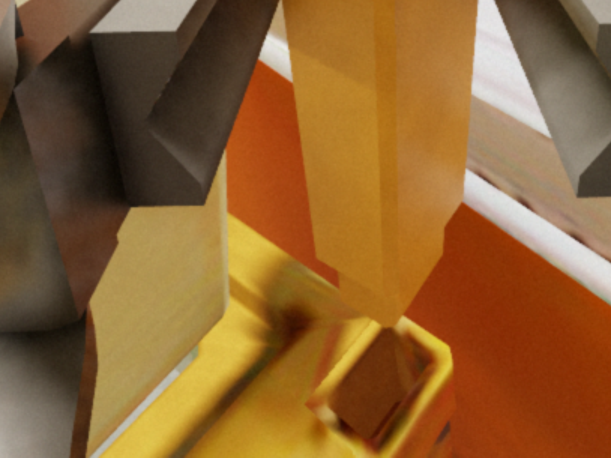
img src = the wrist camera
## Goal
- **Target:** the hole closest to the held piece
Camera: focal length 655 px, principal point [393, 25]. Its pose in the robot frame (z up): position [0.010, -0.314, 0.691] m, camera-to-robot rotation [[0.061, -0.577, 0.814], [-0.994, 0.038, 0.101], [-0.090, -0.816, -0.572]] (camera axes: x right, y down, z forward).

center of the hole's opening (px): [379, 378]

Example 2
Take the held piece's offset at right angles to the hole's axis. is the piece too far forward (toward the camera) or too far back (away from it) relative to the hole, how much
too far back, 7.4 mm

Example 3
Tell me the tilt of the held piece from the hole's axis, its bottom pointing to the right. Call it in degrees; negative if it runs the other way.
-4

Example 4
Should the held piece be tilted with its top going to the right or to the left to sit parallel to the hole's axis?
left

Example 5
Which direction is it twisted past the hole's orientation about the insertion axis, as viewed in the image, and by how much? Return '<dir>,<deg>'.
counterclockwise,6

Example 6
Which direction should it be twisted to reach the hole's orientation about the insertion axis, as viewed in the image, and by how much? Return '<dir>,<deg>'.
clockwise,6

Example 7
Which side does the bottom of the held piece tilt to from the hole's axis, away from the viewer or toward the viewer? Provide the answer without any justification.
away

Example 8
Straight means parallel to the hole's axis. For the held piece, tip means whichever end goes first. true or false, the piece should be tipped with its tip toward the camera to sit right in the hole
true

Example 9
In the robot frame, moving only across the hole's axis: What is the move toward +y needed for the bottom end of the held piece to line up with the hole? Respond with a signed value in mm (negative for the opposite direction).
6.2

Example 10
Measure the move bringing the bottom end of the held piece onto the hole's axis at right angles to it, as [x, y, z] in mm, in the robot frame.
[-9.1, 6.2, 0.0]

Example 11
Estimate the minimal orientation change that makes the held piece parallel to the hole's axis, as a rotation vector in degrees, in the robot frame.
[-4, 1, 0]
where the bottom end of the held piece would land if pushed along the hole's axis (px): [403, 345]
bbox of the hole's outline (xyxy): [321, 321, 434, 444]
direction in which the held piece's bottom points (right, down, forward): [0.01, 0.81, 0.59]
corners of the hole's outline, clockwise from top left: [385, 321], [434, 356], [371, 444], [321, 402]
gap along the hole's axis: 33.9 mm
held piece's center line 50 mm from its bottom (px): [389, 126]
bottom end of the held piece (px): [392, 272]

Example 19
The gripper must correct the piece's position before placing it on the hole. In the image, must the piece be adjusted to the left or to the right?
To the left

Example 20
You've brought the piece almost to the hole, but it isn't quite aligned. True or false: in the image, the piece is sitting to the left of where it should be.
False
